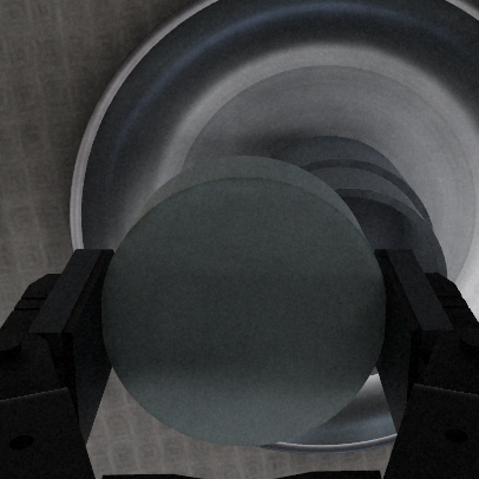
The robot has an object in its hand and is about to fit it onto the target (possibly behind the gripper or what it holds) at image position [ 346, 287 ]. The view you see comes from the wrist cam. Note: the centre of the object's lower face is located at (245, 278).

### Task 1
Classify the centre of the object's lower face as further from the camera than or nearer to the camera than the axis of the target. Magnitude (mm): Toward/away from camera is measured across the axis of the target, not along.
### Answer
8.5 mm nearer

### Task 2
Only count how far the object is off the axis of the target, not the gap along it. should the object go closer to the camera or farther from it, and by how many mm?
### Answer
farther from the camera, 8.5 mm

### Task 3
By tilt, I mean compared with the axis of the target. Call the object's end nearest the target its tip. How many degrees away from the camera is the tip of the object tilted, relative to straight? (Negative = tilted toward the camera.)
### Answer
1.7°

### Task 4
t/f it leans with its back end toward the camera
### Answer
true
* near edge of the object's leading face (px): (226, 156)
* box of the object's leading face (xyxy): [120, 156, 370, 392]
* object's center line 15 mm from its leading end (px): (245, 305)
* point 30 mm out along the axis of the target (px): (364, 347)
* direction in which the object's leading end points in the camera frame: [-0.05, -0.24, 0.97]
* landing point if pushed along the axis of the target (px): (246, 264)
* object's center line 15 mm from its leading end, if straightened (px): (244, 307)
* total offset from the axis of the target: 22.5 mm
